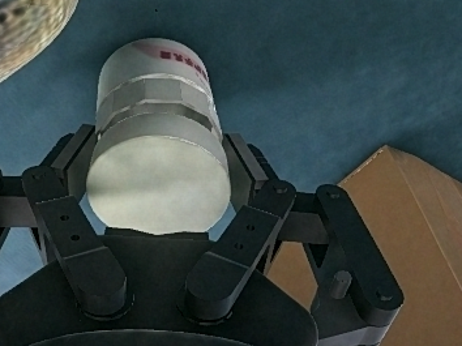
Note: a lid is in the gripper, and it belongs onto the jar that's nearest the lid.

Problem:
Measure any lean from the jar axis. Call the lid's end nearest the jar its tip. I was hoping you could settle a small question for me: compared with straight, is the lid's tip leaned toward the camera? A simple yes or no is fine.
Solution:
No
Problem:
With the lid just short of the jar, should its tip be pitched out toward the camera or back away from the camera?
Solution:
Out toward the camera
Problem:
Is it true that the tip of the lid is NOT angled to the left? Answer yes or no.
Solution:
yes
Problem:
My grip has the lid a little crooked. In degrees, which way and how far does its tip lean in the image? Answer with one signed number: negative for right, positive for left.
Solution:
-5°
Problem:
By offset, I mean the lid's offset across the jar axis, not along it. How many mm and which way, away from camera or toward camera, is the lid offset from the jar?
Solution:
4.4 mm away from the camera.
